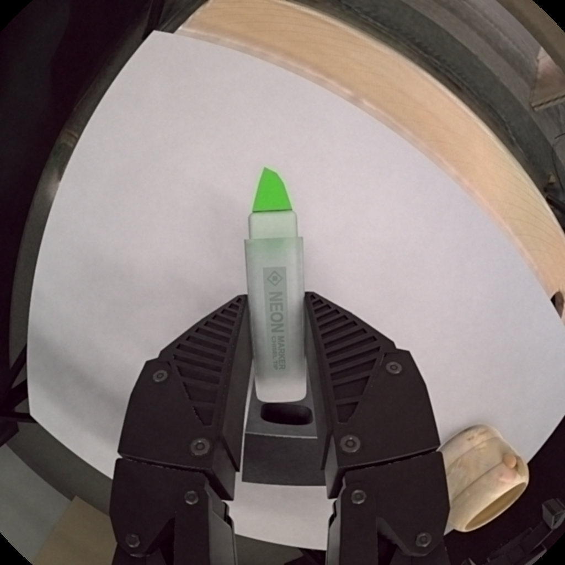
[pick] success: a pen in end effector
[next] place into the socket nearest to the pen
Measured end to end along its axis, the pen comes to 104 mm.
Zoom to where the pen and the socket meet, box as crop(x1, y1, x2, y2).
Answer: crop(140, 170, 400, 430)
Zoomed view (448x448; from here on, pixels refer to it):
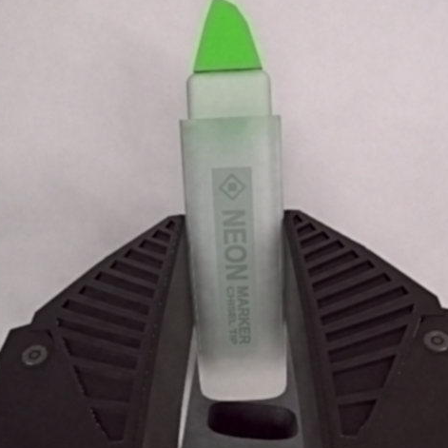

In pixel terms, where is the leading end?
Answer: [243, 388]

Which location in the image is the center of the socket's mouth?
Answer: [252, 420]

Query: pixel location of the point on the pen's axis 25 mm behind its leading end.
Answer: [239, 311]

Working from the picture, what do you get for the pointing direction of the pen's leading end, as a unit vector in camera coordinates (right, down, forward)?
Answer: [0.04, 0.98, 0.19]

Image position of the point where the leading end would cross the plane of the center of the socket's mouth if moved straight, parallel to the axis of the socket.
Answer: [240, 407]

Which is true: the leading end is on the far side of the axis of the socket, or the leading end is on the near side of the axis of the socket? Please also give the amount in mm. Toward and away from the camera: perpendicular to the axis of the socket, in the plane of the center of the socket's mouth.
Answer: 5.3 mm to the far side

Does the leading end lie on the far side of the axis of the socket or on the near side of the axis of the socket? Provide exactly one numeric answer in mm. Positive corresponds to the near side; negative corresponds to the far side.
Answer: -5.3

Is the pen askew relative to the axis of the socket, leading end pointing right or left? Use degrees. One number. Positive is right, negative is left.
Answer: 9.5
